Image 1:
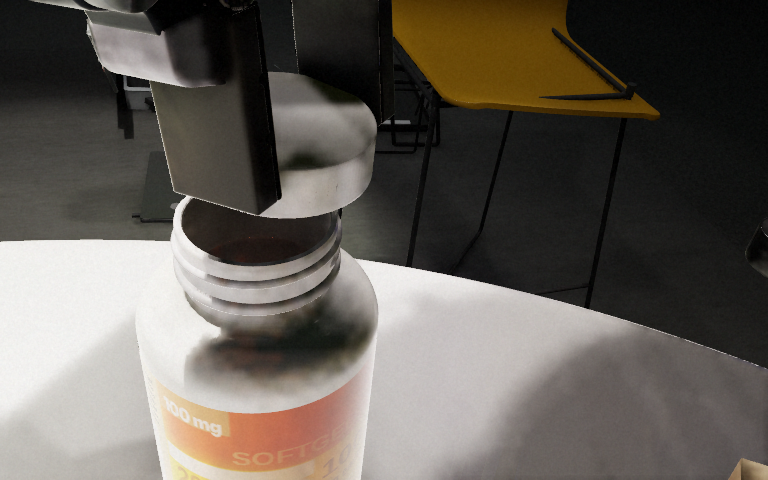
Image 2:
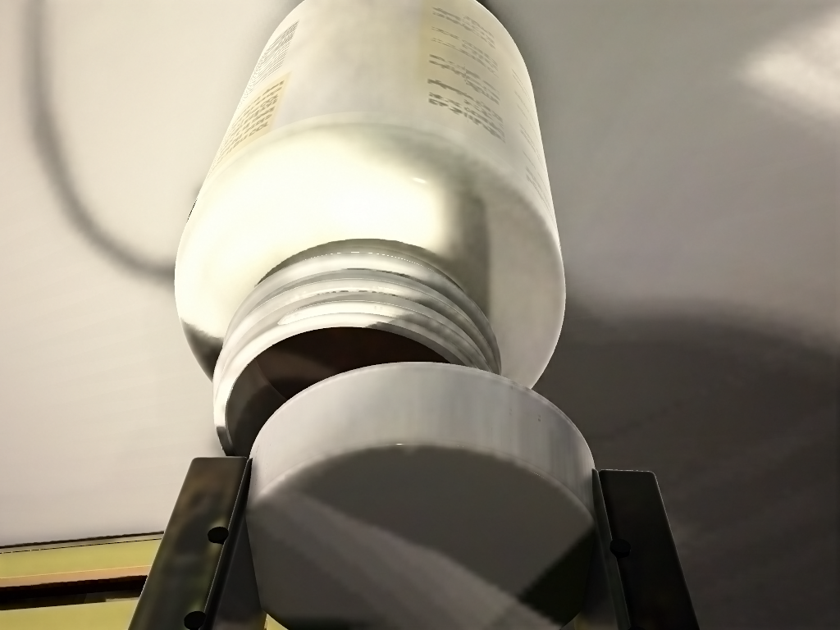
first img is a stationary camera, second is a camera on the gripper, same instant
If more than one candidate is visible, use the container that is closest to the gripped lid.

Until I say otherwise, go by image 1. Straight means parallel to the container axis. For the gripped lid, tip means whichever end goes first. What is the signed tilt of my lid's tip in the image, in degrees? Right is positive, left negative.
-3.1°

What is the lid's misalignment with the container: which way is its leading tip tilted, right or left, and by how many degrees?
Left, 3.1 degrees

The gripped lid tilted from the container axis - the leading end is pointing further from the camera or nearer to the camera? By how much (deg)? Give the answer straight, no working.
Further, 2.2°

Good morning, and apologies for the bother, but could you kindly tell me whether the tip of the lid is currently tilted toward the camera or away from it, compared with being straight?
Away

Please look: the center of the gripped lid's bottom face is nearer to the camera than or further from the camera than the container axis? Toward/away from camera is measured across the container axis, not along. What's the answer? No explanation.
Further

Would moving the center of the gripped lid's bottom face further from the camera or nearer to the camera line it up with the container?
Nearer
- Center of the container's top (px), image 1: [256, 215]
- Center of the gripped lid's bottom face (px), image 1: [280, 161]
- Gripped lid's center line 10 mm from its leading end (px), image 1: [282, 121]
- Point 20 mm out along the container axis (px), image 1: [253, 133]
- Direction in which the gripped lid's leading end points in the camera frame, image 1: [-0.14, 0.77, 0.63]
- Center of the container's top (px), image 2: [353, 429]
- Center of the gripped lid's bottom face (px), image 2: [421, 487]
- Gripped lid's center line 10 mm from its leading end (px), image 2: [418, 559]
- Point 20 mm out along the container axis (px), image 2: [338, 556]
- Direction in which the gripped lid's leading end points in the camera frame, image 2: [0.03, -0.64, 0.77]
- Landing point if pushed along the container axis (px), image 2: [423, 432]
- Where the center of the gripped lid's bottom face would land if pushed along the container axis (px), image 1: [280, 197]

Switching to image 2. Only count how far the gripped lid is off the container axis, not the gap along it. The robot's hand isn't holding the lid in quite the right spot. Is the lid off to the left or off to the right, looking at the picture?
It's off to the right.

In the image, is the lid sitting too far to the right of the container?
Yes

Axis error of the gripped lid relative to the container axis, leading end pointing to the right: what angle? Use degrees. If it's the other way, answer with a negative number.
-0.4
